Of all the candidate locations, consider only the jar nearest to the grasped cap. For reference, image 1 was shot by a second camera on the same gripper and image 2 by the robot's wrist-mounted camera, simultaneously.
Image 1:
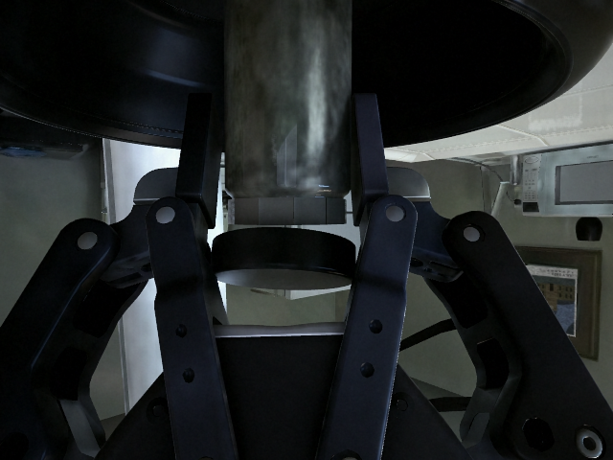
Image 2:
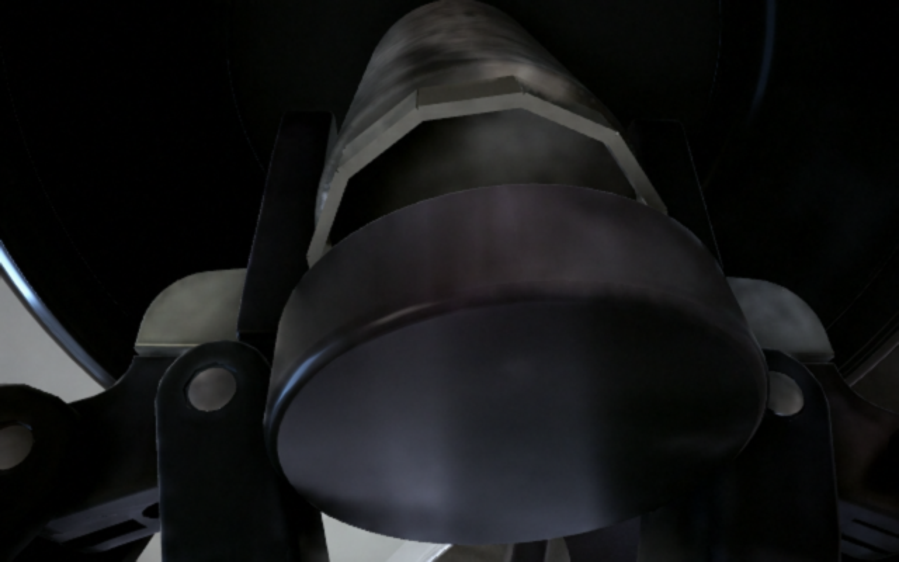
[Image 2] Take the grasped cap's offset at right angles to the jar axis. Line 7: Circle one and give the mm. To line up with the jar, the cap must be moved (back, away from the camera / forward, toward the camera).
Forward, toward the camera, 6 mm
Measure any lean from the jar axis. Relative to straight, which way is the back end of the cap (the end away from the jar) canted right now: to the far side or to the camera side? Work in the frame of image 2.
Far side
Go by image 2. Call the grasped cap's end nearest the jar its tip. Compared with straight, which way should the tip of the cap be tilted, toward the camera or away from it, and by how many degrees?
Away from the camera, 18°
